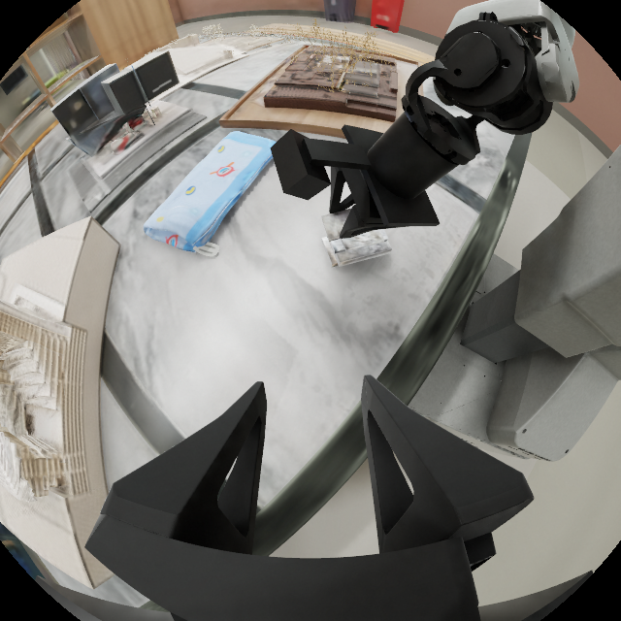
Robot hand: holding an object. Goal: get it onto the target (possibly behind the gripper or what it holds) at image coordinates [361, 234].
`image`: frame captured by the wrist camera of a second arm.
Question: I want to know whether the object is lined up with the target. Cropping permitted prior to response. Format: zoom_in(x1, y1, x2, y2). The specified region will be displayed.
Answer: zoom_in(260, 170, 420, 330)
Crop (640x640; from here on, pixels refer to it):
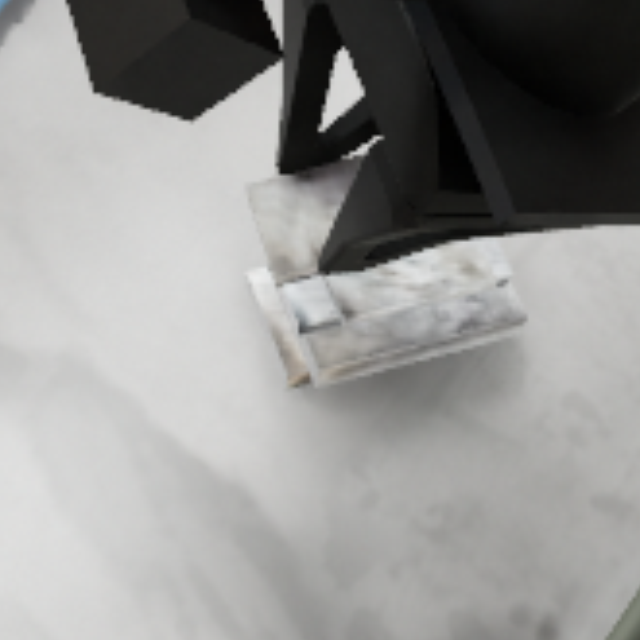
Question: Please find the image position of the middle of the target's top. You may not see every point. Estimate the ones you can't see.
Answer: [404, 258]
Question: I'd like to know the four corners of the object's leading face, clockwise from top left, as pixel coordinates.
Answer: [247, 197], [372, 163], [404, 253], [276, 288]
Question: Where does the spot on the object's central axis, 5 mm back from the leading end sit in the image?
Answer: [325, 217]
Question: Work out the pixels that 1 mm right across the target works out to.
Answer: 3.2
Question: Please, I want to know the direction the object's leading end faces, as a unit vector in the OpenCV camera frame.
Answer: [0.12, 0.07, 0.99]
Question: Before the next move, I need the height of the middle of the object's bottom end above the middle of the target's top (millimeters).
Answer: 26 mm
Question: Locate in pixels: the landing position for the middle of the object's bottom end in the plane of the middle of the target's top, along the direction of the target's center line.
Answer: [318, 274]
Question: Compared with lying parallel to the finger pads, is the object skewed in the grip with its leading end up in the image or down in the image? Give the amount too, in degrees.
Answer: Unclear from this view: probably between 11 degrees up and 23 degrees down. I'd look again from closer, or from another side.
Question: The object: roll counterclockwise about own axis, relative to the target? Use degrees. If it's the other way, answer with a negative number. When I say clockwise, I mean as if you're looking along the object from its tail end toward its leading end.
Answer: -3
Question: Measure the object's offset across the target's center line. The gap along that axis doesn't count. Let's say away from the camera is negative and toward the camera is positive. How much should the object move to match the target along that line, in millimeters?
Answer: -13 mm
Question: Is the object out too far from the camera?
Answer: No
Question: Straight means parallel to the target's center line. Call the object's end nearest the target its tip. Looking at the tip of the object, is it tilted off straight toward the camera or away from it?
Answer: Away
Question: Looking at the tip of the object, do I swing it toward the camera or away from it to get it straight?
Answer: Toward
